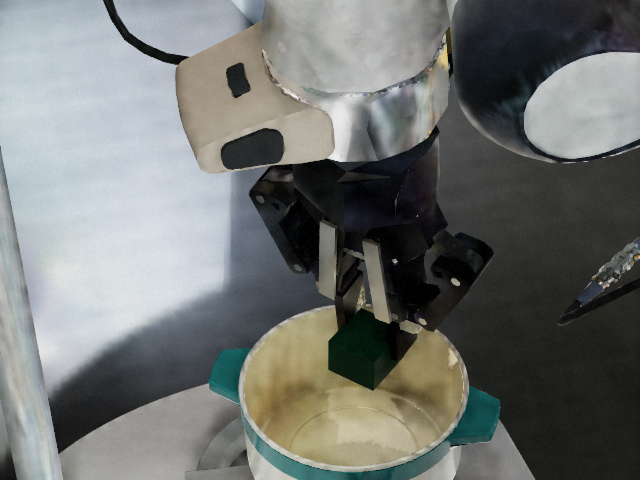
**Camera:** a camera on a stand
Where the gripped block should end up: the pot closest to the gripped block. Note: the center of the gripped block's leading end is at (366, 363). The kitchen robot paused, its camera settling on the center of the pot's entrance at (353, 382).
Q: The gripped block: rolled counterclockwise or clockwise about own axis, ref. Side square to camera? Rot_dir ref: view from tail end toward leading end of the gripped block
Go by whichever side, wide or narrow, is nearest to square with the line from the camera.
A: Clockwise
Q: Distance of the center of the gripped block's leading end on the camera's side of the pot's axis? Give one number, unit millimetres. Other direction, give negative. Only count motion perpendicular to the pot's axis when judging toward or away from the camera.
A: -12.5
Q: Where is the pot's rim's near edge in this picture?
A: (353, 465)
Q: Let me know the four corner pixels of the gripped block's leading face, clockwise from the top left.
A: (359, 335), (404, 356), (373, 391), (327, 370)
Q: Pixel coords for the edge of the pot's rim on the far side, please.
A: (353, 305)
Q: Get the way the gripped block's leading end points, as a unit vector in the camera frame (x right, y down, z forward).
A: [0.00, 0.74, 0.67]
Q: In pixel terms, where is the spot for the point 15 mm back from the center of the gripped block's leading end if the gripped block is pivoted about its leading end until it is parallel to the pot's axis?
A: (366, 343)
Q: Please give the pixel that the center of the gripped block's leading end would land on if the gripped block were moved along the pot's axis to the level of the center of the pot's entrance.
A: (366, 366)
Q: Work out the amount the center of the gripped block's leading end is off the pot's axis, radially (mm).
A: 14.3
